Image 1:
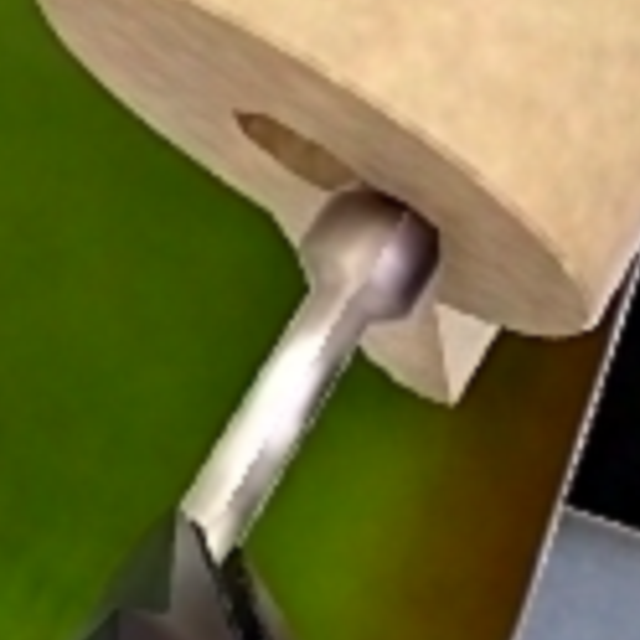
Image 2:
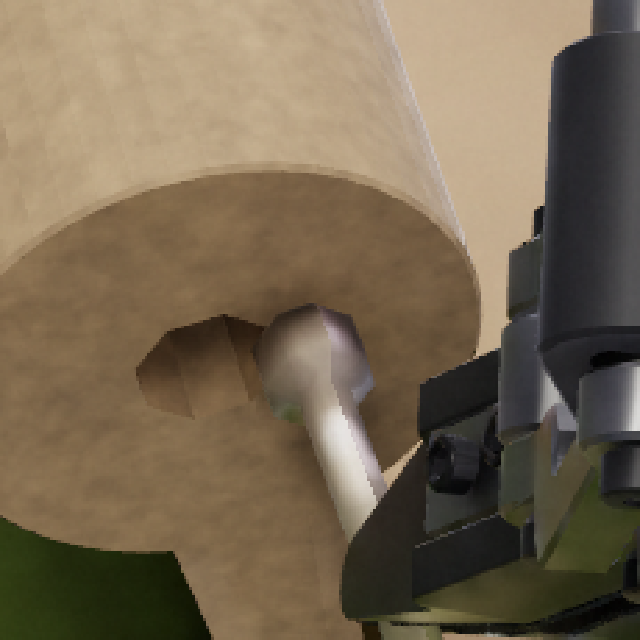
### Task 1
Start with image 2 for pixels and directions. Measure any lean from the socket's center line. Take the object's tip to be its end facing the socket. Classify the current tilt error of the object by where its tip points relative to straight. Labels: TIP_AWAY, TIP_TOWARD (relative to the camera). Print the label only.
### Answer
TIP_AWAY
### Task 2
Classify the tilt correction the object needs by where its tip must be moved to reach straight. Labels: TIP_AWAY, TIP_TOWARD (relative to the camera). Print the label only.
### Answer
TIP_TOWARD
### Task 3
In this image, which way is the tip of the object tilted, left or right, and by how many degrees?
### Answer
Left, 2 degrees
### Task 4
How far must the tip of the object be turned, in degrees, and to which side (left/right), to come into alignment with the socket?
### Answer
2 degrees, right
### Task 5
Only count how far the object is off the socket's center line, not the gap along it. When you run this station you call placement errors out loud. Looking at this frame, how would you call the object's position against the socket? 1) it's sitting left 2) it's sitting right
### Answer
2
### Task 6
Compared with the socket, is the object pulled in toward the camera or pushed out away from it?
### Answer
Pulled in
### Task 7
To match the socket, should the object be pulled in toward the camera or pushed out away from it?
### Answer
Pushed out
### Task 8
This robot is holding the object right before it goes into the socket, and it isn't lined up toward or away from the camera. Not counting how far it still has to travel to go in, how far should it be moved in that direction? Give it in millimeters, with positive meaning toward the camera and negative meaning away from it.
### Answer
-1.2 mm
